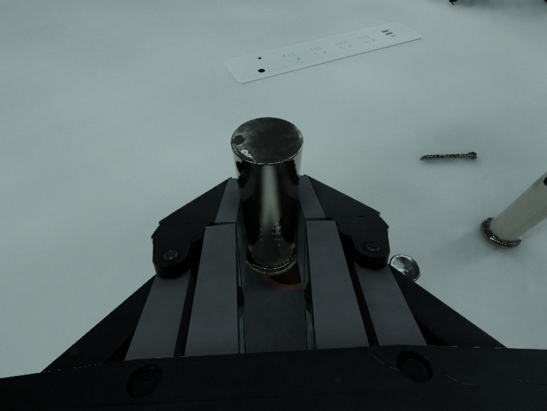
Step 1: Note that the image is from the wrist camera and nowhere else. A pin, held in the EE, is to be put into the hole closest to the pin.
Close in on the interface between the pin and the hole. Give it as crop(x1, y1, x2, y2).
crop(90, 70, 370, 350)
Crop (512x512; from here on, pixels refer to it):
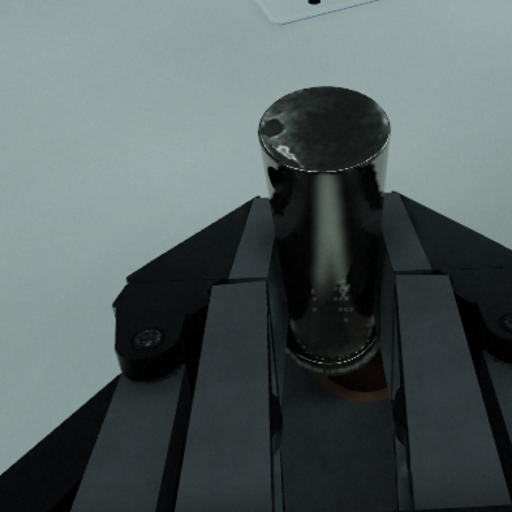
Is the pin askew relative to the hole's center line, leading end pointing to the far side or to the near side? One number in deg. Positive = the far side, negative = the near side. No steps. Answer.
0
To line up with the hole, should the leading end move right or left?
Right
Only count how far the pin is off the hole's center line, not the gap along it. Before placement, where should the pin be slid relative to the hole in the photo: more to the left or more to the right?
It should be slid more to the right.
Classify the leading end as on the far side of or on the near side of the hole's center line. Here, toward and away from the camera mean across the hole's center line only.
Near side
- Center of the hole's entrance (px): (363, 344)
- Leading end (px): (331, 329)
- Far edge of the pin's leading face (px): (333, 285)
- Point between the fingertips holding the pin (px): (328, 252)
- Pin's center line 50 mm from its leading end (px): (326, 192)
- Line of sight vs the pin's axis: 27°
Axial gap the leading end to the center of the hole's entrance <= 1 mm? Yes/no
No
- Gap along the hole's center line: 14.7 mm
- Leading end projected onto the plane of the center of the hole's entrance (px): (332, 354)
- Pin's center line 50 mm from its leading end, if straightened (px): (327, 191)
